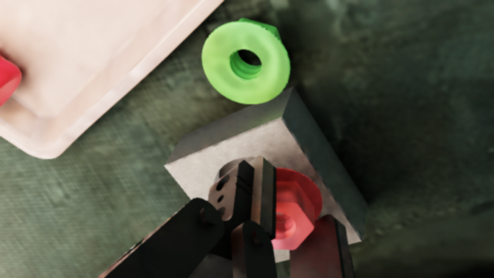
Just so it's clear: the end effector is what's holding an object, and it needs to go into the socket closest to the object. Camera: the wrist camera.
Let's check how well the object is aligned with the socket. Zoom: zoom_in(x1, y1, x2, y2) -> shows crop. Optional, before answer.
zoom_in(150, 38, 390, 278)
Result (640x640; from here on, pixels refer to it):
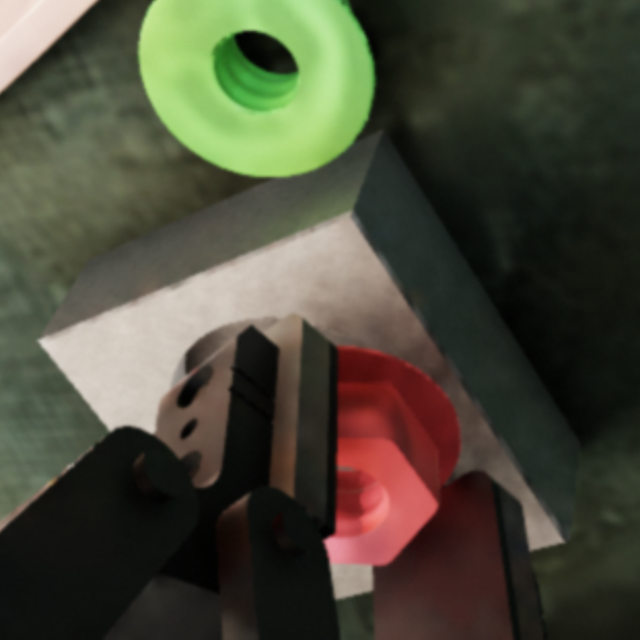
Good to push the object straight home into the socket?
Not yet. Swing the object's rear end 10° to the left and 2° further from the camera, pivoting on its leading end. Shift the object 7.3 mm to the left and 9.5 mm further from the camera. Then push it straight in.
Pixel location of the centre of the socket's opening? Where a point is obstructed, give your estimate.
(293, 422)
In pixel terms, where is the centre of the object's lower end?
(342, 436)
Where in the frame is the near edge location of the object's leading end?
(372, 347)
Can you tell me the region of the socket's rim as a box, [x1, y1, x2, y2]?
[170, 318, 422, 517]
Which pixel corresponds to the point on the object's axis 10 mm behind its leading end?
(339, 486)
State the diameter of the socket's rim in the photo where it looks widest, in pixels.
260 px
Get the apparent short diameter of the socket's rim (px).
189 px
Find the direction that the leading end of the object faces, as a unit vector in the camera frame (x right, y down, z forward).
[0.08, -0.57, 0.81]
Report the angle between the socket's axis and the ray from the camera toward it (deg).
43°
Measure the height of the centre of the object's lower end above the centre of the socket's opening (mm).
9.5 mm
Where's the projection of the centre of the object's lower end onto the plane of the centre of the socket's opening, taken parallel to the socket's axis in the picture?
(355, 394)
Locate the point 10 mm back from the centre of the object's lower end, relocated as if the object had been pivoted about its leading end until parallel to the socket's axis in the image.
(326, 485)
